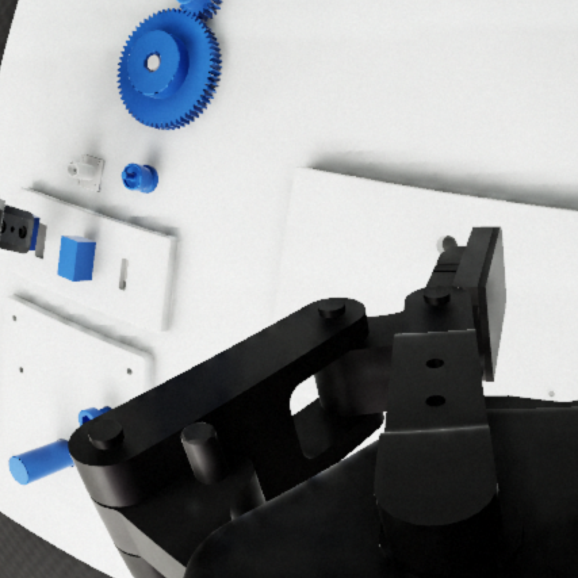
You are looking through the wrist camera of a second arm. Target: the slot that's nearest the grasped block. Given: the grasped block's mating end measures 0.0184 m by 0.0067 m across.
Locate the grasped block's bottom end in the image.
(33, 232)
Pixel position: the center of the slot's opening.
(40, 240)
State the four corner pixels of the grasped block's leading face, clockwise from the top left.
(32, 214), (40, 217), (35, 250), (27, 246)
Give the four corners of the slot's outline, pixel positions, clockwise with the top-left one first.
(38, 222), (46, 225), (43, 259), (34, 255)
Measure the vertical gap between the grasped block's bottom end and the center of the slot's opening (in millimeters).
9.9
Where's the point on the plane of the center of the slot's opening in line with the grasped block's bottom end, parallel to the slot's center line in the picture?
(45, 232)
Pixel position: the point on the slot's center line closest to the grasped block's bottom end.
(28, 240)
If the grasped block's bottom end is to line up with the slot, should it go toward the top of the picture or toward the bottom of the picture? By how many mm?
4.5 mm down
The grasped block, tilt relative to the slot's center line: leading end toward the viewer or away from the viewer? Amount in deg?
1° away
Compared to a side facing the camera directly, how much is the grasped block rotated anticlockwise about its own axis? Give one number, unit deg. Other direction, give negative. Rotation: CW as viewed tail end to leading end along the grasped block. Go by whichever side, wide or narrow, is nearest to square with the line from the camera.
-17
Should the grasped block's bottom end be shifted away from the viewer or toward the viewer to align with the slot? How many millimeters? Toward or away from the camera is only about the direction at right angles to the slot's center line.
4.4 mm away
